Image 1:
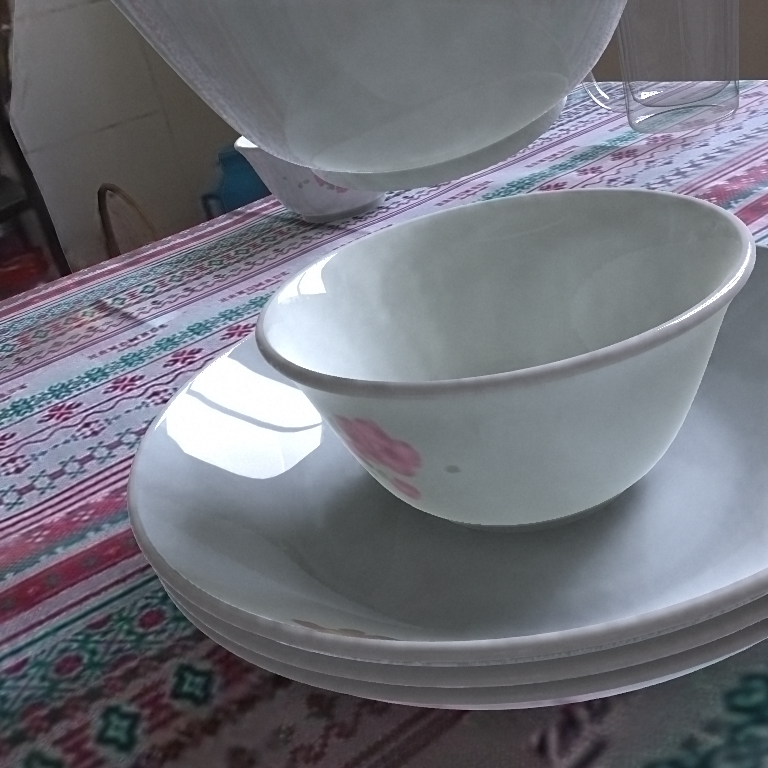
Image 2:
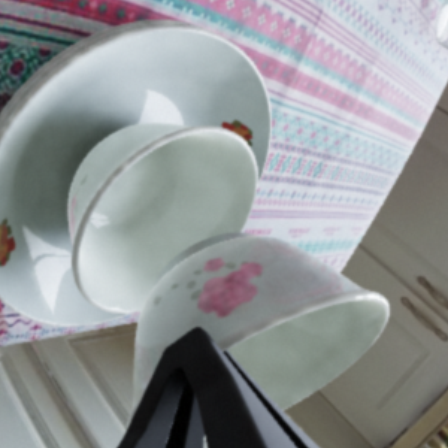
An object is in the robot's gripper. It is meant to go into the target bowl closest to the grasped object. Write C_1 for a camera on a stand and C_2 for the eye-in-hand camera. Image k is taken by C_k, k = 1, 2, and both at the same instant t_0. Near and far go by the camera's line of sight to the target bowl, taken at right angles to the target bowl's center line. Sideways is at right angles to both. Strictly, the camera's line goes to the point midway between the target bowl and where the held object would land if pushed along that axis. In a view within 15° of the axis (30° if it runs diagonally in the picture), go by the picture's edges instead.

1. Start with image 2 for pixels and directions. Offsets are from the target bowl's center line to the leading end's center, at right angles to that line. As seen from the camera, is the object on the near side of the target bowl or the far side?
near
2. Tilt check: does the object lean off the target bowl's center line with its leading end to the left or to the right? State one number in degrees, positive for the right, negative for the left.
15
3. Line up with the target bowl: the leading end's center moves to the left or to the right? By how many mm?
Right, 3 mm
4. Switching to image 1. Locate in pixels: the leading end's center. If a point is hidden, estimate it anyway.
(432, 116)
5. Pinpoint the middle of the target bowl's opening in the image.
(492, 268)
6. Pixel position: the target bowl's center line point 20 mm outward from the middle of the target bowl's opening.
(475, 181)
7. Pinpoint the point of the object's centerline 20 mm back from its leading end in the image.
(408, 18)
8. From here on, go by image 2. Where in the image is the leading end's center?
(211, 276)
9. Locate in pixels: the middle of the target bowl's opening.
(175, 229)
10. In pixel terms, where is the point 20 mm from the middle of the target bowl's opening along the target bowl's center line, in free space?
(200, 254)
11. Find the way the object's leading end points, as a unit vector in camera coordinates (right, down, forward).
[-0.37, -0.72, 0.58]
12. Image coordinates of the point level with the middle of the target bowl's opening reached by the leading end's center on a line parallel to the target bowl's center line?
(164, 228)
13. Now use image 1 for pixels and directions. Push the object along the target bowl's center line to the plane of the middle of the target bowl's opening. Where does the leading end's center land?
(465, 280)
